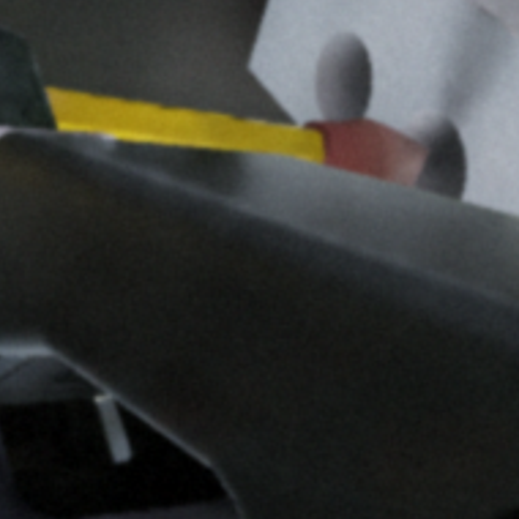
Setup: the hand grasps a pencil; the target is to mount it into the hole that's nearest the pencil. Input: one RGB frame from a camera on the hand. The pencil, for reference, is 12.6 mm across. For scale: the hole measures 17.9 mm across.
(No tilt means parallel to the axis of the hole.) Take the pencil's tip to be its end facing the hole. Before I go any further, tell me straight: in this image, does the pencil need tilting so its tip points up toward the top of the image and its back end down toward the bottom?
Yes

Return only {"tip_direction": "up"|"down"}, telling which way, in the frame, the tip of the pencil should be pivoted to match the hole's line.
{"tip_direction": "up"}

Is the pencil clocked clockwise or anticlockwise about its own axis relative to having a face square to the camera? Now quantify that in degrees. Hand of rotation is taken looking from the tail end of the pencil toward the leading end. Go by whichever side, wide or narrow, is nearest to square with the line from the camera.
clockwise, 28°

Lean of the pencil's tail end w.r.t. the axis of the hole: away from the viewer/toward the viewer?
toward

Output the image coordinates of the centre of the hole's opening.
(428, 166)

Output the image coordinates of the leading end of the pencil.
(417, 168)

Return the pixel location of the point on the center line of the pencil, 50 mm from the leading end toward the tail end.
(136, 129)

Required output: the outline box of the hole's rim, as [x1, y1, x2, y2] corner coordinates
[393, 108, 466, 224]

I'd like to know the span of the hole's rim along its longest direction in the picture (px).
116 px

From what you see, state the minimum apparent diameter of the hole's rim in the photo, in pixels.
73 px

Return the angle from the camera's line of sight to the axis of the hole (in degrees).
51°

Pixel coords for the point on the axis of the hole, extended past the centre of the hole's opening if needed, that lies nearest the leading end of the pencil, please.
(416, 166)

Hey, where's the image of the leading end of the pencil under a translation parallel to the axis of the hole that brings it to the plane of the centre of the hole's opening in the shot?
(430, 168)

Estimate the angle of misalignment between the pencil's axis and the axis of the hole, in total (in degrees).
8°
